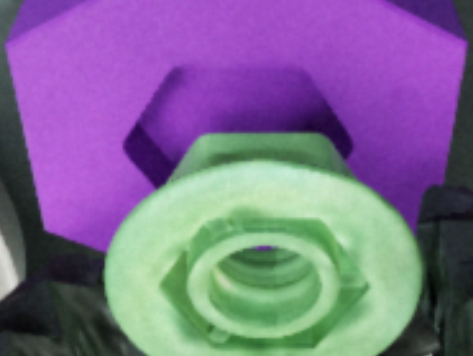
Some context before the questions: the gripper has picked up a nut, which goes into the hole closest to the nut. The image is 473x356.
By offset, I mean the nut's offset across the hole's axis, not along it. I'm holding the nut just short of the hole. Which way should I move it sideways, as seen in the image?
Left.

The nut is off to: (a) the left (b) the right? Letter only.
b

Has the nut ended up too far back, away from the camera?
Yes

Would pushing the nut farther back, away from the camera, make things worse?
Yes

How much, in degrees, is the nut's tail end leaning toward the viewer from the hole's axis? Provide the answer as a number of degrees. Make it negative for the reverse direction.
3

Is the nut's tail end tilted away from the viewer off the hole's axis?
No
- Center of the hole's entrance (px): x=238, y=147
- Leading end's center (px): x=262, y=209
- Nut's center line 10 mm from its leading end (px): x=263, y=271
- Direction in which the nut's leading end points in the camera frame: [-0.01, -0.53, 0.85]
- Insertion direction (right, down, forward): [0.00, -0.58, 0.81]
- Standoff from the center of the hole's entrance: 10 mm
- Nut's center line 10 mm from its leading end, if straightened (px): x=263, y=275
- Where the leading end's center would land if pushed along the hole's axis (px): x=261, y=151
